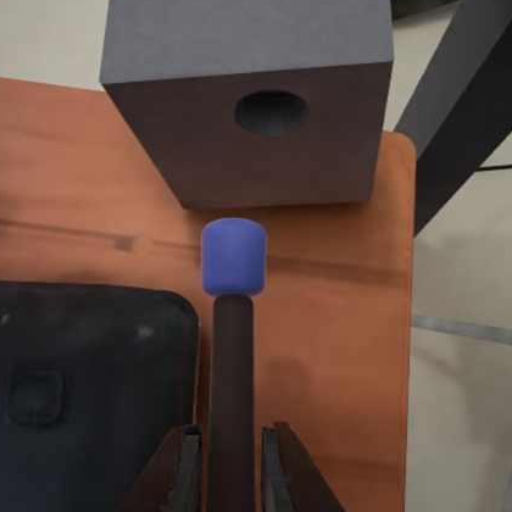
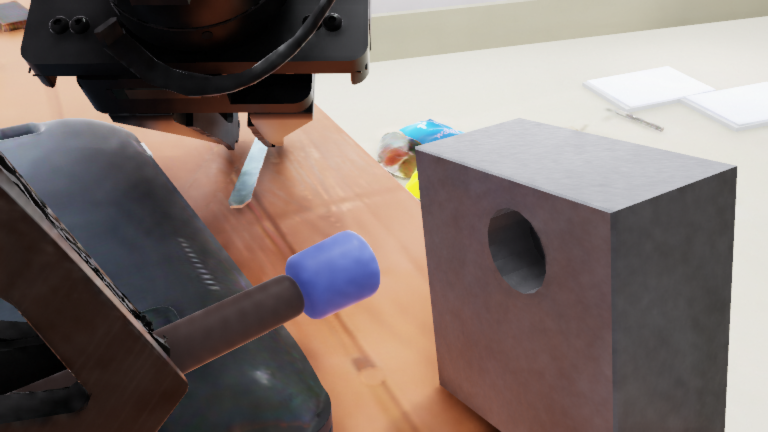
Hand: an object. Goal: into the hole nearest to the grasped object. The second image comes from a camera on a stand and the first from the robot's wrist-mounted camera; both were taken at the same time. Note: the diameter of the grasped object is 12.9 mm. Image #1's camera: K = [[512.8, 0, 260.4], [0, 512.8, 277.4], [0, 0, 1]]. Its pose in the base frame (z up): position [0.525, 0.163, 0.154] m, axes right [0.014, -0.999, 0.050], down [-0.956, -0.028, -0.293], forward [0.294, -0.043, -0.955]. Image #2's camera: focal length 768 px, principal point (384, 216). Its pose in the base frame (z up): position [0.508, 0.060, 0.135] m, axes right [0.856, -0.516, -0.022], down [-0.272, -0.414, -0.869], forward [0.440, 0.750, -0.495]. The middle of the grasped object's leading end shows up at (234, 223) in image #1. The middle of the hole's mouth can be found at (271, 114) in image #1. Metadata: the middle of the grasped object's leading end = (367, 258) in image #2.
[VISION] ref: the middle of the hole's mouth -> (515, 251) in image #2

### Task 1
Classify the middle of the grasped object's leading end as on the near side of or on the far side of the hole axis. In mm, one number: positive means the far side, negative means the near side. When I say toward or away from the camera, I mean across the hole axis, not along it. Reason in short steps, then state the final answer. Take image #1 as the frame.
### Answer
Image #1: leading end at (234, 223), hole at (271, 114)
Image #2: leading end at (367, 258), hole at (515, 251)
Let g be the gap along the axis, d the offset away from image #1's camera, and s the offset to the right in image #1
s ≈ -7.5 mm
In image #1 it looks 21.0 mm out along the axis: 0.82 g + 0.57 d + 0.02 s = 21.0
In image #2 it looks -8.2 mm across the axis (down is positive): 0.78 d + 0.62 s = -8.2
Solving: g = 29.0 mm, d = -4.6 mm
Answer: -4.6
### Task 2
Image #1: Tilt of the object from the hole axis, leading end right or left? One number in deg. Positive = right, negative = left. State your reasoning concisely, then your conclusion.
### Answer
Leading end at (234, 223)
50 mm back along its center line: (231, 485)
If it were straight, that would be at (225, 490)
The difference has a component of 4.0 px right
At about 5.6 px/mm, that's 4.0 / 5.6 = 0.7 mm
Its tail end leans asin(0.7 / 50) = 1° that way, so its leading end points left
Answer: -1
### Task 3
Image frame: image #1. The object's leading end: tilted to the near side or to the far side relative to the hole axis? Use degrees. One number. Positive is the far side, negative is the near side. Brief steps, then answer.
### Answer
If it were straight, the object would be seen about 67° from end-on
It's seen about 74° from end-on
Its tail end leans 74 - 67 = 7° to the far side, so its leading end points to the near side
Answer: -7
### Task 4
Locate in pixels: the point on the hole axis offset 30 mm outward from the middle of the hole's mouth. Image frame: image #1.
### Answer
(270, 237)
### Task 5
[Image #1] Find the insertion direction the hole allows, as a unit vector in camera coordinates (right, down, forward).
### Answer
[0.01, -0.96, 0.29]
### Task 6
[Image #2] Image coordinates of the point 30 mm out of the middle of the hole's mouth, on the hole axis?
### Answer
(384, 300)
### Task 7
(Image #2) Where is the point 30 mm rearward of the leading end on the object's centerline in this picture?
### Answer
(216, 330)
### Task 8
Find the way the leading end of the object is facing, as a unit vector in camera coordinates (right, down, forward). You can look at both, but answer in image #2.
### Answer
[0.84, -0.38, 0.39]
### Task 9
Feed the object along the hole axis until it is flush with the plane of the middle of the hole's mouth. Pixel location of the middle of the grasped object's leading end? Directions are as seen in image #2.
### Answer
(492, 215)
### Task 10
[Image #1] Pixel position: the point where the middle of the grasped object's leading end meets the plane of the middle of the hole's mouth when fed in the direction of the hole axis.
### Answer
(238, 101)
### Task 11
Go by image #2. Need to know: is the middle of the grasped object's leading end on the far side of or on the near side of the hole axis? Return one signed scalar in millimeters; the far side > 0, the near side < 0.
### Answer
3.3
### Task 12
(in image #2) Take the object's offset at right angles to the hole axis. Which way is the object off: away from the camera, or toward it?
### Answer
away
